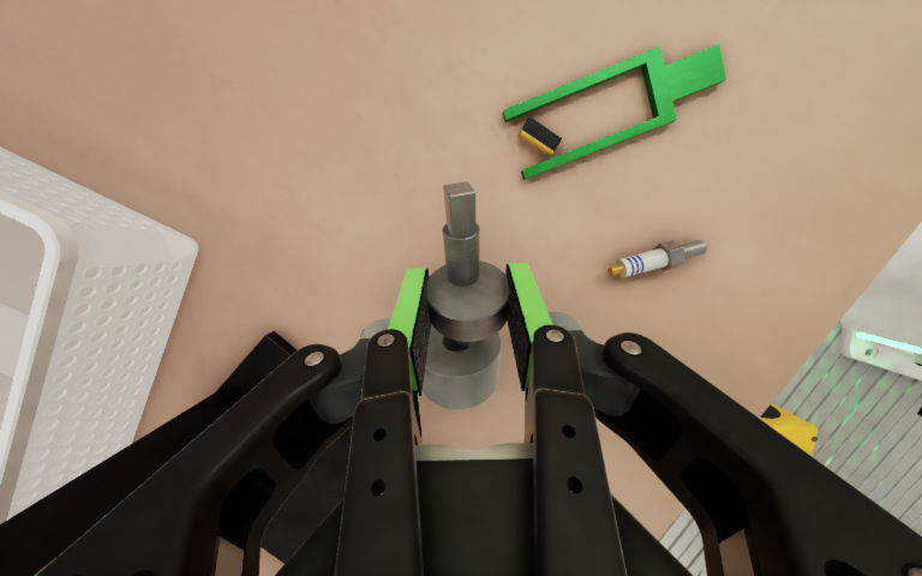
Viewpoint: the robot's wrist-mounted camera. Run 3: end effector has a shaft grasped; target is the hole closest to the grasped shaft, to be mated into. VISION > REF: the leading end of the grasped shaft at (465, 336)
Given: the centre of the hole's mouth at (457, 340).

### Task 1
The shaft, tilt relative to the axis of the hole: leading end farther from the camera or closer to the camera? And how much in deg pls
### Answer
10° farther
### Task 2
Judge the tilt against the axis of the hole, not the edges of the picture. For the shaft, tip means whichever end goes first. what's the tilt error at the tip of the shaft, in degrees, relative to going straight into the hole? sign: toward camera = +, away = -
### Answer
-10°
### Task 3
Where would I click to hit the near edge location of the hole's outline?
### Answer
(457, 351)
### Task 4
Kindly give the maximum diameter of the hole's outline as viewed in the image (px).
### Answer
29
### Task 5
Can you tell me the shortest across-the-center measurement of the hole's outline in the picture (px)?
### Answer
21
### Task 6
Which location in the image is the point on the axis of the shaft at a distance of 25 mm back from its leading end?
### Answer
(464, 305)
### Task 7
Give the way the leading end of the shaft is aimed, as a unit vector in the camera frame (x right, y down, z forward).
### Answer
[0.04, 0.72, 0.70]
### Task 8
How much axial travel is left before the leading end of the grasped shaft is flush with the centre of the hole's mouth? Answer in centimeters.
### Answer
0.26 cm
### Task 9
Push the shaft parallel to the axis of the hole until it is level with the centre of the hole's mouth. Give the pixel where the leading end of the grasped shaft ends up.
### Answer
(465, 339)
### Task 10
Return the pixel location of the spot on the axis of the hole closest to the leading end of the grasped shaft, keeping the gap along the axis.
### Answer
(457, 337)
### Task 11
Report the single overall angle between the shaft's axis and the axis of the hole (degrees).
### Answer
10
